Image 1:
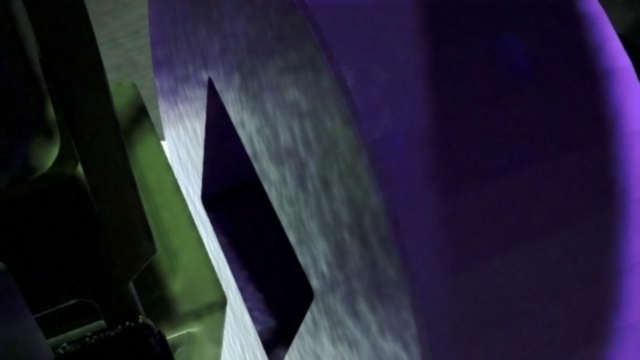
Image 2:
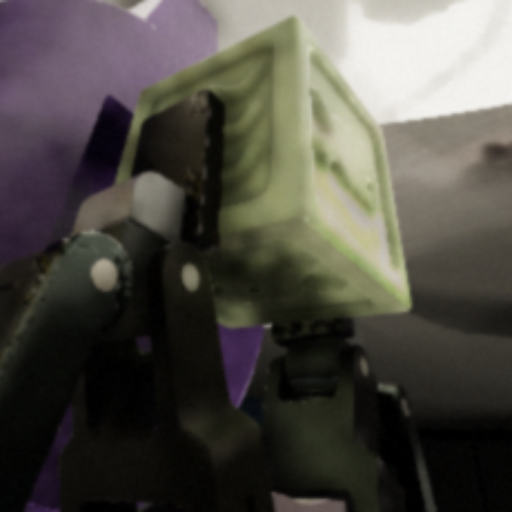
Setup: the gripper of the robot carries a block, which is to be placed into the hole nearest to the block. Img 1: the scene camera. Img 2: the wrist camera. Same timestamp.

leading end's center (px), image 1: (180, 244)
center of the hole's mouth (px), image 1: (244, 236)
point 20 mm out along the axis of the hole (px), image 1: (160, 264)
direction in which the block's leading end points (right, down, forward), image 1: [0.88, -0.28, 0.37]
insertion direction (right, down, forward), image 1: [0.88, -0.27, 0.38]
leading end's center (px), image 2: (183, 208)
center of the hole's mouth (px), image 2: (145, 207)
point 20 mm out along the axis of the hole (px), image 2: (194, 193)
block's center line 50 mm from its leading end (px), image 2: (339, 163)
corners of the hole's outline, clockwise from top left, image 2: (107, 92), (210, 176), (185, 326), (42, 257)
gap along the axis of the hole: 14.7 mm
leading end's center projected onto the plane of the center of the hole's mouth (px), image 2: (148, 217)
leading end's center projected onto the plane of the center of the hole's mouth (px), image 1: (242, 224)
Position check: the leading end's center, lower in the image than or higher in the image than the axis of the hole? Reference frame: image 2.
lower
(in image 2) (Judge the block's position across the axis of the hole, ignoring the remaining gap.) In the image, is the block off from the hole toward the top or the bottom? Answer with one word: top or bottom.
bottom
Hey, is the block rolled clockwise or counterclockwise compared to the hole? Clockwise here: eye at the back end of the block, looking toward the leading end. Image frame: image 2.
counterclockwise
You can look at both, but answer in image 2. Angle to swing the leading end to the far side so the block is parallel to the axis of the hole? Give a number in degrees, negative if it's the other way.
0
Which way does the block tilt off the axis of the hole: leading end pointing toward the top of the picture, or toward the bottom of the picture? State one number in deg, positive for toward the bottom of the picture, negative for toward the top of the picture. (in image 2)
1
